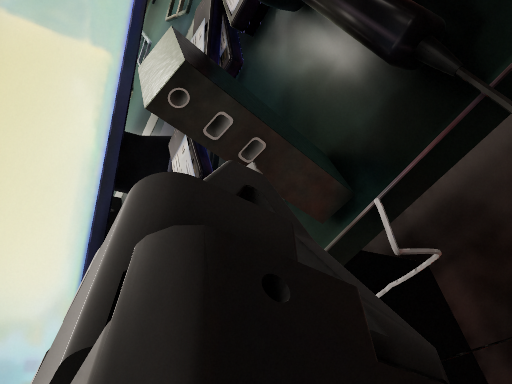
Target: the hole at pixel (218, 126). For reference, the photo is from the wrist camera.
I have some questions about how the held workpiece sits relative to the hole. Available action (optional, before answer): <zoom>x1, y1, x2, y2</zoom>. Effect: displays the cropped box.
<zoom>180, 110, 280, 210</zoom>
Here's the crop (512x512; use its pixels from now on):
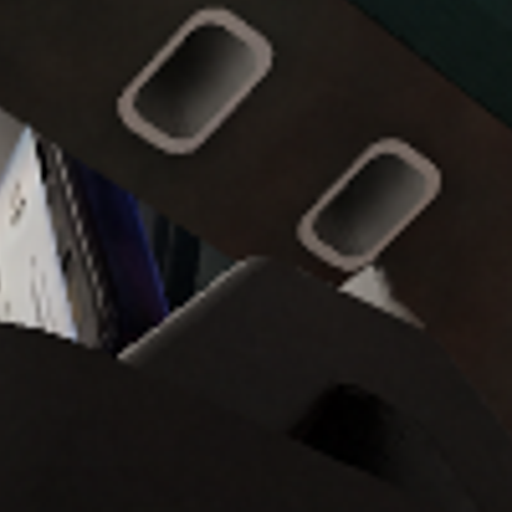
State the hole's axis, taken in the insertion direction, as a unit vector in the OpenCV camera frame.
[-0.28, -0.61, 0.74]
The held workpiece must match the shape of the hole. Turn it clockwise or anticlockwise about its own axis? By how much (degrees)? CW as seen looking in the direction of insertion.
9 deg anticlockwise
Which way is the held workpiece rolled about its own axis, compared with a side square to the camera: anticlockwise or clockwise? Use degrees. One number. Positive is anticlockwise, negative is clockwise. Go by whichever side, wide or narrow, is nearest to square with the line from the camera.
23
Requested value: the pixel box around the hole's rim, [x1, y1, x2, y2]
[133, 23, 257, 139]
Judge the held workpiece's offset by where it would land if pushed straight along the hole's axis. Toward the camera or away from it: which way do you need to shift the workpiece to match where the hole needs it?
Toward
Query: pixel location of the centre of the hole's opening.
(195, 82)
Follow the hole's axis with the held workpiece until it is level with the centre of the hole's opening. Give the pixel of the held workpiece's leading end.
(269, 130)
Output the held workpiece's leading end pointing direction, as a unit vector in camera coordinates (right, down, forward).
[-0.21, -0.67, 0.71]
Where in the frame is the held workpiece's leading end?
(344, 291)
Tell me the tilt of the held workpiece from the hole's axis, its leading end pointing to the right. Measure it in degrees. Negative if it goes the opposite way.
5
